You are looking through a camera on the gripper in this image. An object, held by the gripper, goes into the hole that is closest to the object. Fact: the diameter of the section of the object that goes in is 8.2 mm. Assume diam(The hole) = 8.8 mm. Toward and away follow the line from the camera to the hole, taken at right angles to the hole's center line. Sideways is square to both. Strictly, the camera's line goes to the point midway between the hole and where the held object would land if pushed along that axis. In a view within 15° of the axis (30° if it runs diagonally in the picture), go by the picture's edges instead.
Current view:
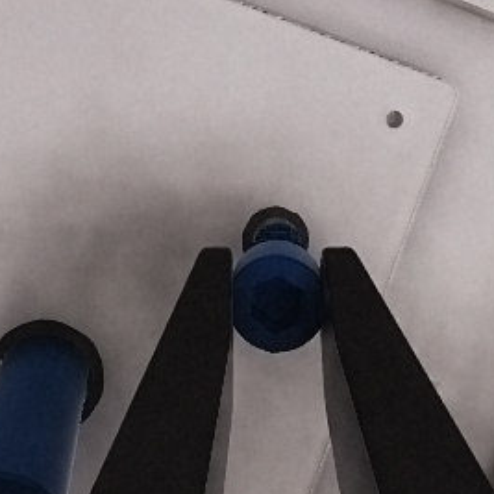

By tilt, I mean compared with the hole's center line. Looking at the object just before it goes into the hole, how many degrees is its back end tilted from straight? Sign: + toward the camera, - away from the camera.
+7.6°

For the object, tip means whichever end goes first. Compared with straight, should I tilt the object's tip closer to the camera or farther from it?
Closer to the camera.

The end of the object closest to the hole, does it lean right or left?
It leans right.

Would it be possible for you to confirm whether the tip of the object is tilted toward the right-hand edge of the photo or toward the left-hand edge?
It is tilted toward the right-hand edge.

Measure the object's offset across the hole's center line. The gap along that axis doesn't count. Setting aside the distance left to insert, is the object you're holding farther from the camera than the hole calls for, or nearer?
Nearer

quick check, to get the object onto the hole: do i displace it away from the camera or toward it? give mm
away from the camera, 3 mm

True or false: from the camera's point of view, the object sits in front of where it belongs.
True
